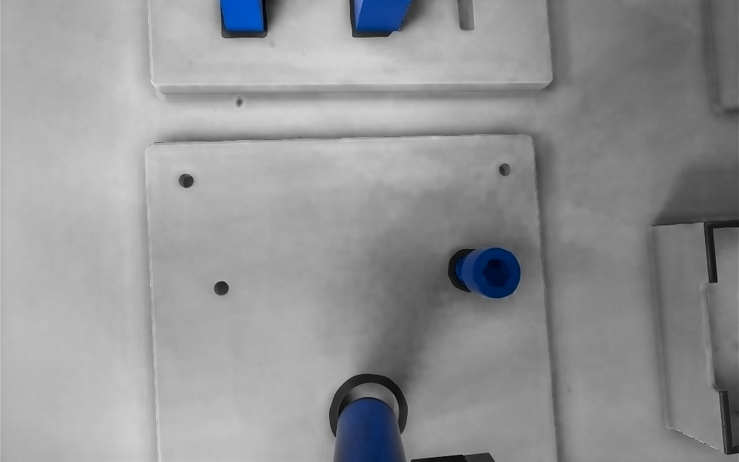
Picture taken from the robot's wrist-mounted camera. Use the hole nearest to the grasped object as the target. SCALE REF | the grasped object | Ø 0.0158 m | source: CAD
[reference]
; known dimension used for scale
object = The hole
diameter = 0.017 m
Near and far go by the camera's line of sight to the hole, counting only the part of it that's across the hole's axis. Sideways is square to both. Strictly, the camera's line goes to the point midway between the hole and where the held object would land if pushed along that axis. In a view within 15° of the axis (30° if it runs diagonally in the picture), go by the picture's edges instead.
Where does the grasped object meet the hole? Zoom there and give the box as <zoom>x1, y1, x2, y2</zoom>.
<zoom>290, 312, 440, 462</zoom>
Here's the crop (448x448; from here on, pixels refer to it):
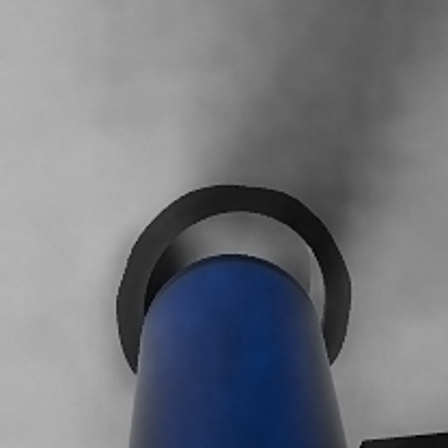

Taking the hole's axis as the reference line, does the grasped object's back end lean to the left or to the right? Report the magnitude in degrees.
Left, 7°

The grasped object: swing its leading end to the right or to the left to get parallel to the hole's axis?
Left
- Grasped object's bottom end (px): [231, 343]
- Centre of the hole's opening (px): [236, 305]
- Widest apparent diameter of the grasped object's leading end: 185 px
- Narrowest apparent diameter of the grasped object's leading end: 180 px
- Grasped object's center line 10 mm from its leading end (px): [234, 395]
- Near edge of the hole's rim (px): [203, 218]
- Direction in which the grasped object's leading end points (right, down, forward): [-0.03, 0.03, 1.00]
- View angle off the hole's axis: 22°
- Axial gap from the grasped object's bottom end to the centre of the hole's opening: 7.4 mm
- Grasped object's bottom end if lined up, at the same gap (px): [248, 336]
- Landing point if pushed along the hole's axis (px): [220, 311]
